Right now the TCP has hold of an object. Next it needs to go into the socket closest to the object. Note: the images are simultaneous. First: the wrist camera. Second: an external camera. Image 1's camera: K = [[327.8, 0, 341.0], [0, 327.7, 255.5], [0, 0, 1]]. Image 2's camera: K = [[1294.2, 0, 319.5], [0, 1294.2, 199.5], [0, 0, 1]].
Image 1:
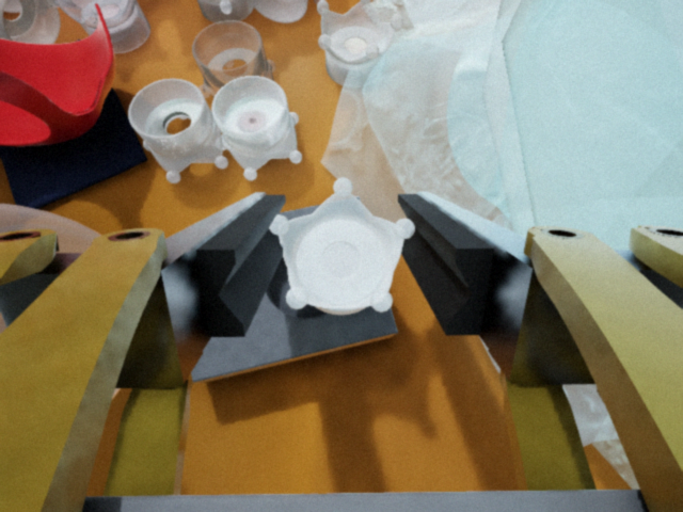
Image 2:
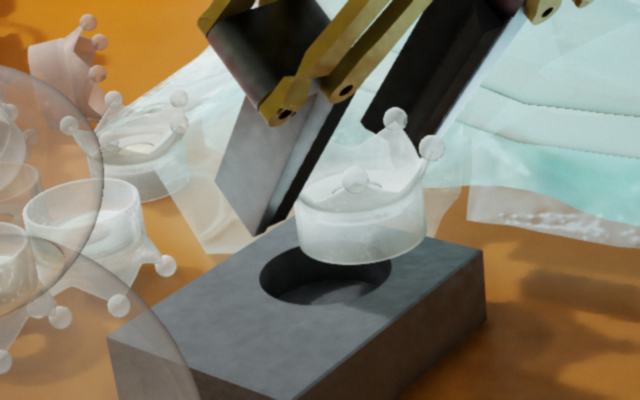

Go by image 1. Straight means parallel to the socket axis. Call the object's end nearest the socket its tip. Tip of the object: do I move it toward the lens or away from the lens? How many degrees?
Away from the lens, 2°
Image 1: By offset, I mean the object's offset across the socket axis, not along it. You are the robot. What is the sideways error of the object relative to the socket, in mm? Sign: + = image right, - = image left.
+15.1 mm
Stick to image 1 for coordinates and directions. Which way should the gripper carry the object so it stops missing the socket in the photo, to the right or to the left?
It should carry it to the left.
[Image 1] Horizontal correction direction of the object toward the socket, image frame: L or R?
L
